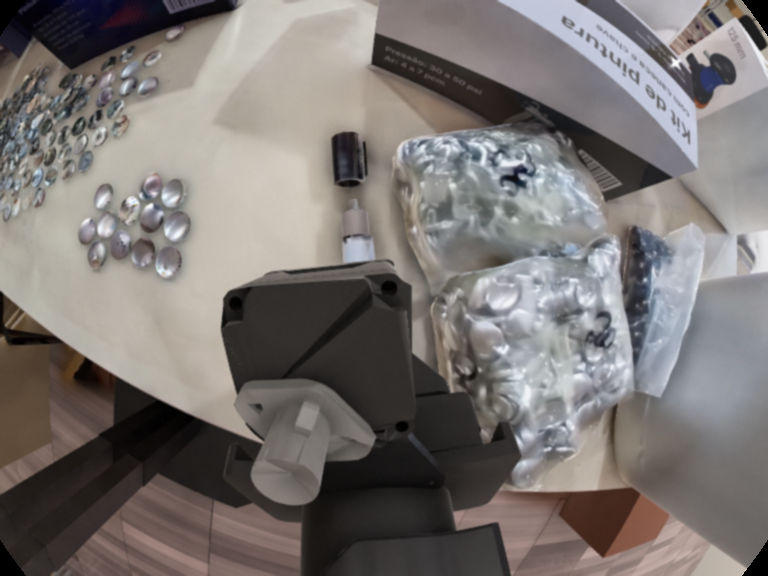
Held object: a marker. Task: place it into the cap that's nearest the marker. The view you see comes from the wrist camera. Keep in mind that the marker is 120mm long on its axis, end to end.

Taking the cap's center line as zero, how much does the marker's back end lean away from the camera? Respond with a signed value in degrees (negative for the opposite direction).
-1
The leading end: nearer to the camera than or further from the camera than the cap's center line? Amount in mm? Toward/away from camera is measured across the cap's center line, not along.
nearer, 2.0 mm
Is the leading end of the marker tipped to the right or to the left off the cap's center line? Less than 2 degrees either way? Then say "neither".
neither
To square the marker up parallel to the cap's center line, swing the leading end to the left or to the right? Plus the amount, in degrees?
right, 1 degree
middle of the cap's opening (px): (349, 183)
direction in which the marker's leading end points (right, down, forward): [-0.10, -1.00, 0.01]
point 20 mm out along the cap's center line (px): (351, 214)
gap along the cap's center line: 10.6 mm
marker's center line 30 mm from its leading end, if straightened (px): (356, 247)
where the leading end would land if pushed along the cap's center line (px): (352, 182)
